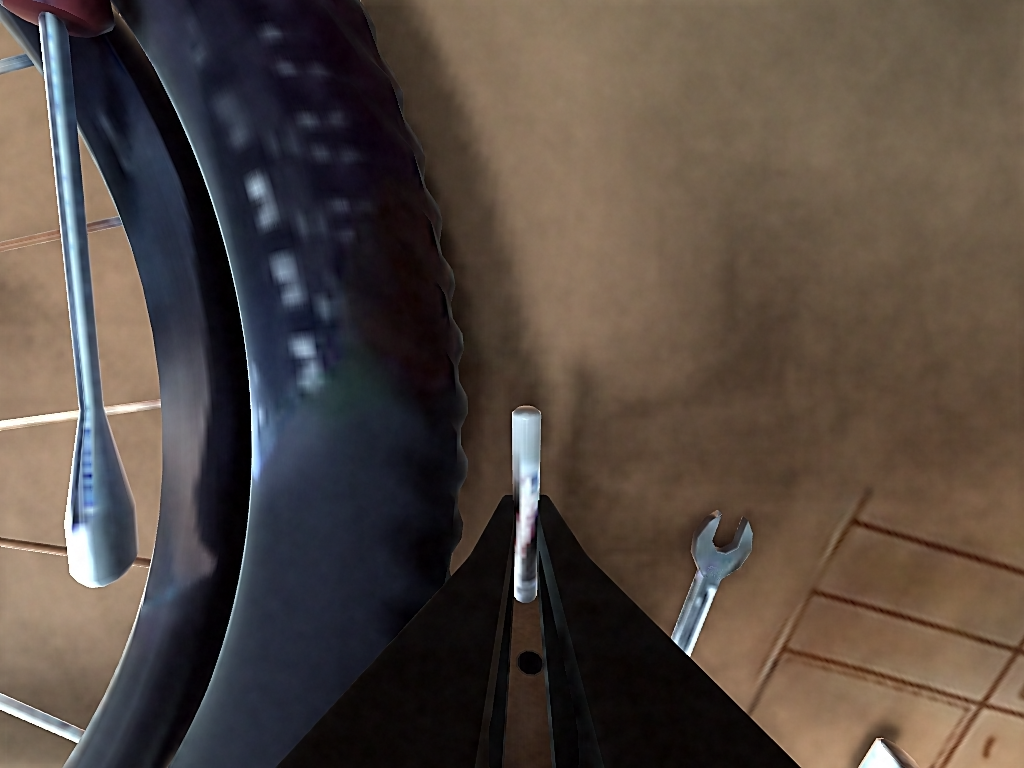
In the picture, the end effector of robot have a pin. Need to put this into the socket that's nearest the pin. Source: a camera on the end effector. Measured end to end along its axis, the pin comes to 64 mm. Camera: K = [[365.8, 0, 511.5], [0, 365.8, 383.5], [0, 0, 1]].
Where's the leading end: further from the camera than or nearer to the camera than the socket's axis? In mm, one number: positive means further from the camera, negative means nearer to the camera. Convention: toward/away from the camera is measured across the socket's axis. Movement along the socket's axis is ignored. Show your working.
Leading end at [525, 594], socket at [530, 662]
Gap along the axis ≈ 22.7 mm
Pushed straight in, it lands at [520, 656]
Its miss has a component of 4.4 px further from the camera
Scale that way ≈ 2.81 px/mm
Offset = 4.4 / 2.81 = 1.6 mm
Answer: 1.6

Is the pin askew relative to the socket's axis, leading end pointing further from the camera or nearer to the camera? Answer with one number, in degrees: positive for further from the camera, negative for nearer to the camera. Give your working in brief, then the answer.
If it were straight, the pin would be seen about 51° from end-on
It's seen about 39° from end-on
Its tail end leans 51 - 39 = 12° nearer to the camera, so its leading end points further from the camera
Answer: 12

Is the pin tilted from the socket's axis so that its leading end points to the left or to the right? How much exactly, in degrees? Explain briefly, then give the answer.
Leading end at [525, 594]
50 mm back along its center line: [526, 457]
If it were straight, that would be at [537, 441]
The difference has a component of 9.0 px to the left
At about 3.61 px/mm, that's 9.0 / 3.61 = 2.5 mm
Its tail end leans asin(2.5 / 50) = 3° that way, so its leading end points to the right
Answer: right, 3°
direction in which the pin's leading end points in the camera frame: [0.01, 0.93, 0.36]
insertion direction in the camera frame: [-0.07, 0.98, 0.17]
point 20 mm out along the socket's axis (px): [534, 607]
